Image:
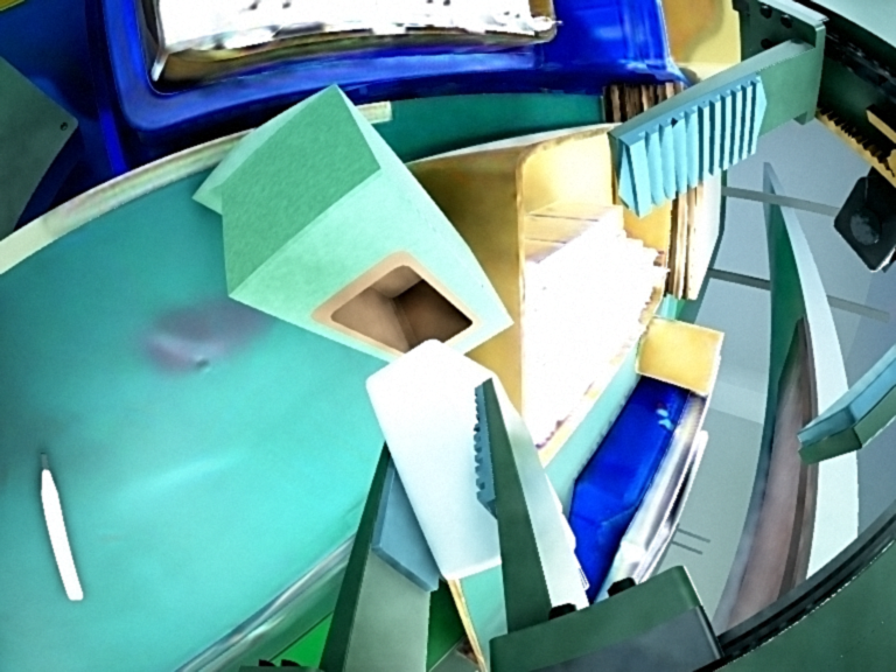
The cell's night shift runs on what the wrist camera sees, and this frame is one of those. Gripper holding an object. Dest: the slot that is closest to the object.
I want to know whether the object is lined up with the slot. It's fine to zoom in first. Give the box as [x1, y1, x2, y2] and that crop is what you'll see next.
[230, 130, 580, 480]
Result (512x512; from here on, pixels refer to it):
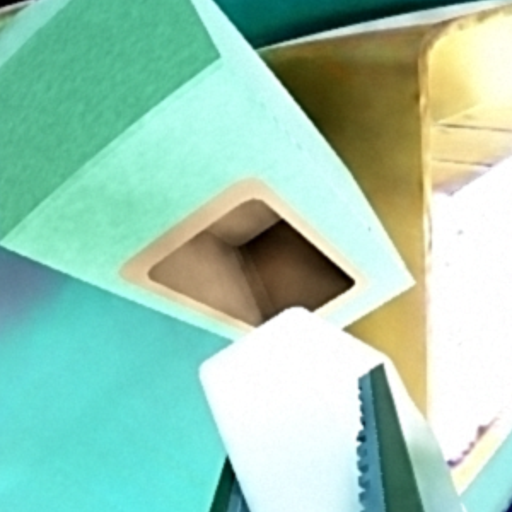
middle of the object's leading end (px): (304, 357)
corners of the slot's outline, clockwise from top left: (140, 275), (254, 193), (359, 283), (274, 336)
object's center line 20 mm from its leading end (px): (338, 432)
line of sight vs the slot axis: 61°
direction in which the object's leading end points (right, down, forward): [-0.39, -0.82, 0.42]
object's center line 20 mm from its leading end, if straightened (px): (339, 432)
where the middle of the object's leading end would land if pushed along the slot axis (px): (270, 283)
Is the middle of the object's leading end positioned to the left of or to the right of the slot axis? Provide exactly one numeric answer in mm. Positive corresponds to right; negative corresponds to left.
1
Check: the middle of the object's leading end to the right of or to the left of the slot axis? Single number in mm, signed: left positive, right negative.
-1
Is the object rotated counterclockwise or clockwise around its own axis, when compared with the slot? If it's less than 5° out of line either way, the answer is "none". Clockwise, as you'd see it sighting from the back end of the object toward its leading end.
none
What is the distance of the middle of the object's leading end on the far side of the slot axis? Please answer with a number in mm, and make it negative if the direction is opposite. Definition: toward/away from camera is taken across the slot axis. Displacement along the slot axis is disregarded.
3
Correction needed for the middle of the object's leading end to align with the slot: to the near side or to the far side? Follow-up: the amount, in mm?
3 mm to the near side
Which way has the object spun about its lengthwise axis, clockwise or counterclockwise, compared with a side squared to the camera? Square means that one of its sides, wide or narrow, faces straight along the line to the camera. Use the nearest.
counterclockwise
